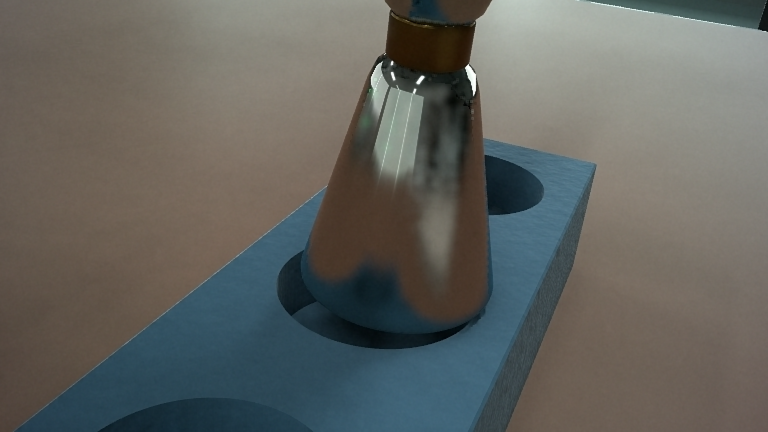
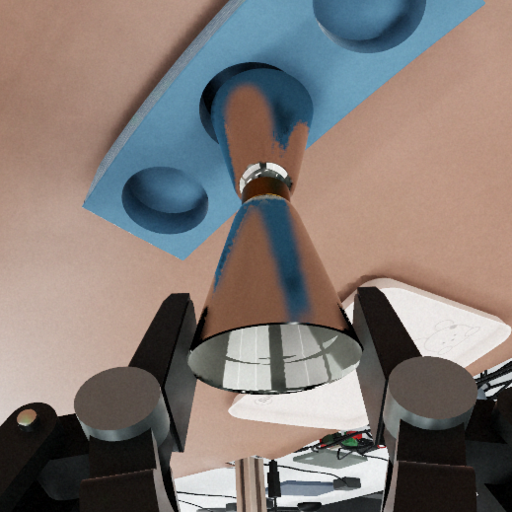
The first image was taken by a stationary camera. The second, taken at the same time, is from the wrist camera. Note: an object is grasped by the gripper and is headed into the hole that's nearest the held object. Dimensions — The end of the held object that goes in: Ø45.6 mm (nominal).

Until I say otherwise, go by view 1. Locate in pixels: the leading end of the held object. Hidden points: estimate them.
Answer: (397, 270)

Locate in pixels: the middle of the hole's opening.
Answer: (378, 286)

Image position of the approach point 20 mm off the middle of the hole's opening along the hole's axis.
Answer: (385, 211)

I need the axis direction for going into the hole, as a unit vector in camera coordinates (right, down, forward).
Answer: [-0.09, 0.88, 0.46]

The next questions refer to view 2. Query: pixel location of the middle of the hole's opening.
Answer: (251, 110)

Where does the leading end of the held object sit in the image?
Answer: (262, 113)

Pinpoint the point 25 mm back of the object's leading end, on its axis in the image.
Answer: (263, 146)

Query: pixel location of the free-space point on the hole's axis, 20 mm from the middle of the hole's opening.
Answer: (252, 133)

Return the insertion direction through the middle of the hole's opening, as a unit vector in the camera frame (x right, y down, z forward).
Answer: [-0.10, -0.73, 0.68]

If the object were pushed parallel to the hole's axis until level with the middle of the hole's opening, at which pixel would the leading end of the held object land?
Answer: (261, 109)

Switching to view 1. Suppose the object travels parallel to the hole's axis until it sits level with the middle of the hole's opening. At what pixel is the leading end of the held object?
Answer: (395, 283)

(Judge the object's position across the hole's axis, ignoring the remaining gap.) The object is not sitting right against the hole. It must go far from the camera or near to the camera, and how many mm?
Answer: Near to the camera, by 2 mm.

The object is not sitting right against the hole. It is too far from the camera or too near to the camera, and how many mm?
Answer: Too far from the camera, by 2 mm.

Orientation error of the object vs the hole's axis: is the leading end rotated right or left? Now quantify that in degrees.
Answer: left, 1.4°

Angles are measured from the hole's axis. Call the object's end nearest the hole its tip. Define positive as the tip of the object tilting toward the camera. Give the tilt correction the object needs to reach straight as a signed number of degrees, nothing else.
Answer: 3.6

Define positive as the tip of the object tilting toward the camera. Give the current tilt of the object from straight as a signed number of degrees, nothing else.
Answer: -3.6

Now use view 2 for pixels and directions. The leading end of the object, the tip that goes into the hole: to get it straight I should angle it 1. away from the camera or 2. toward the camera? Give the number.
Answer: 1
